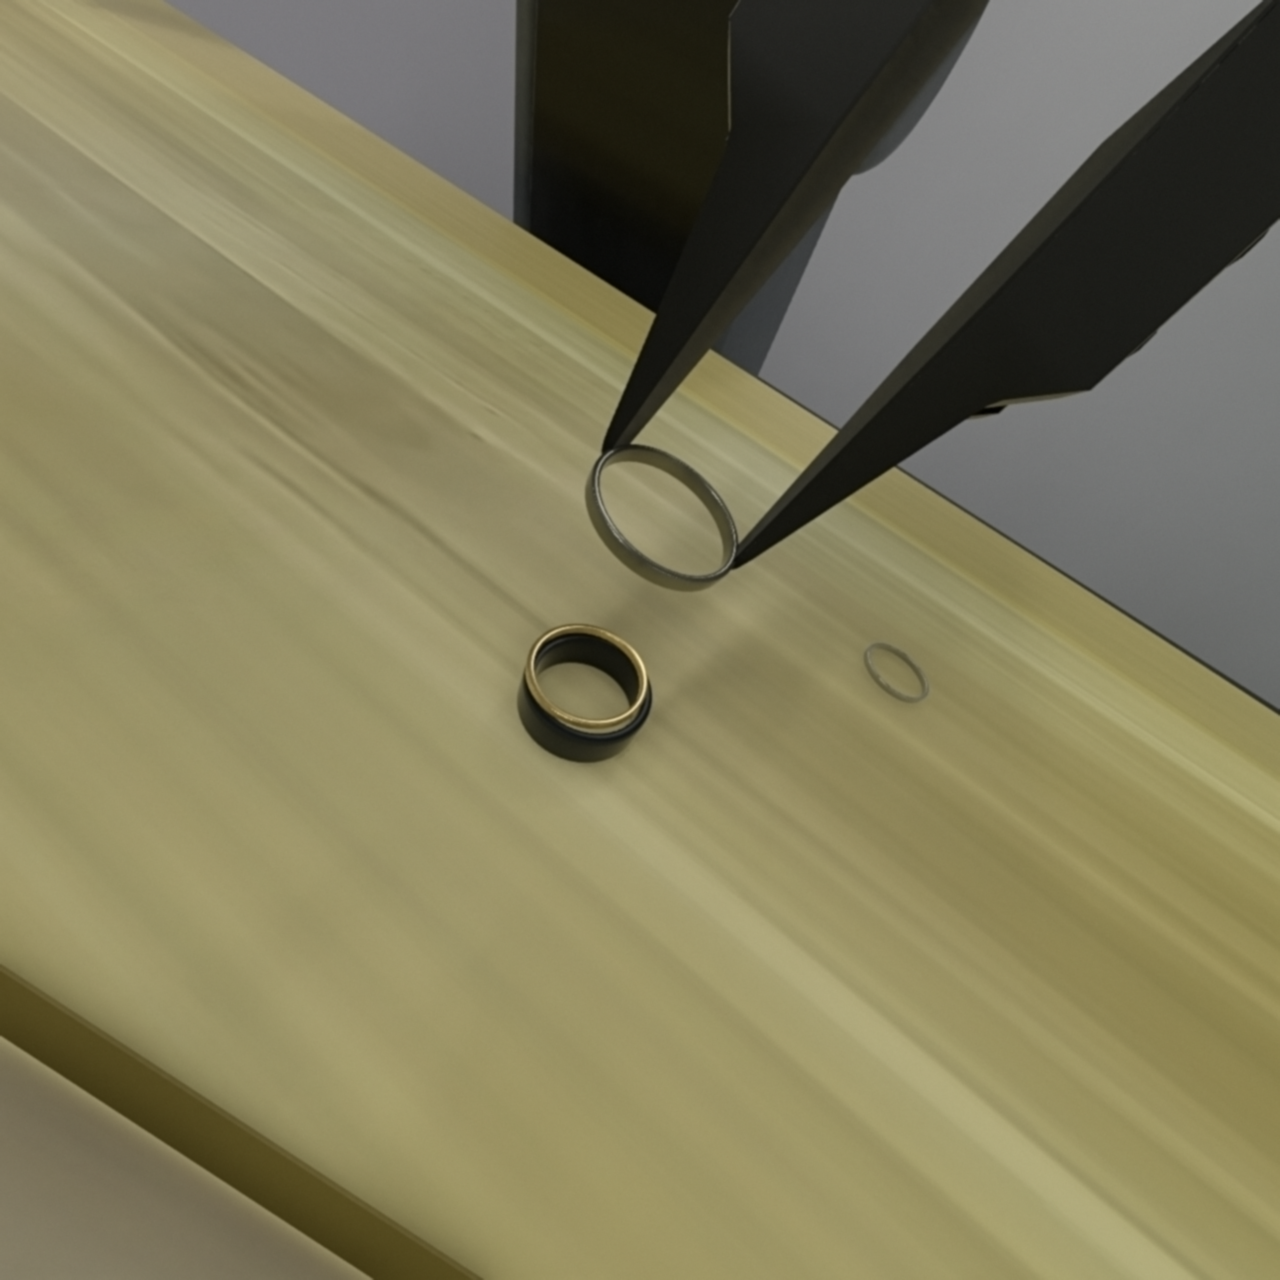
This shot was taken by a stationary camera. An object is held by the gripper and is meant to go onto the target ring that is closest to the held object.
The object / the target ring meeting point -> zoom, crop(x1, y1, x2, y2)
crop(430, 280, 900, 750)
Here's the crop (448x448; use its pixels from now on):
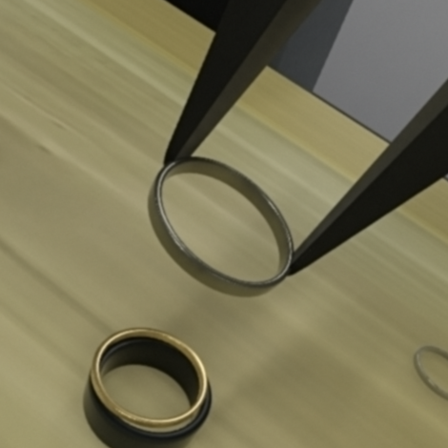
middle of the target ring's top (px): [152, 371]
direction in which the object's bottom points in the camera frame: [-0.48, 0.45, 0.75]
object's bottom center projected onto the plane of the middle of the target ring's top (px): [154, 371]
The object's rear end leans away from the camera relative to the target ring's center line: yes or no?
no
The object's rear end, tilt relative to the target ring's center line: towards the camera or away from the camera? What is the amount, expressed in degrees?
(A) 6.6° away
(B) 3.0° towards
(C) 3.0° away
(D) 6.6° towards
D
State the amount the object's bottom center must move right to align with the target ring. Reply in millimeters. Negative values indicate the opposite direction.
0
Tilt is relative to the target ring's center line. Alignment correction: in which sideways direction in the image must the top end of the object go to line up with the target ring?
Left
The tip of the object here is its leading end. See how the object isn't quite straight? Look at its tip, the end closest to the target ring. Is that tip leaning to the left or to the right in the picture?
Left
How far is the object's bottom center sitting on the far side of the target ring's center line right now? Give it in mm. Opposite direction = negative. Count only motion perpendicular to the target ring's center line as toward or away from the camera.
0
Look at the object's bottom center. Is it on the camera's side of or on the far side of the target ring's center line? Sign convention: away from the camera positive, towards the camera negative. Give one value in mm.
0
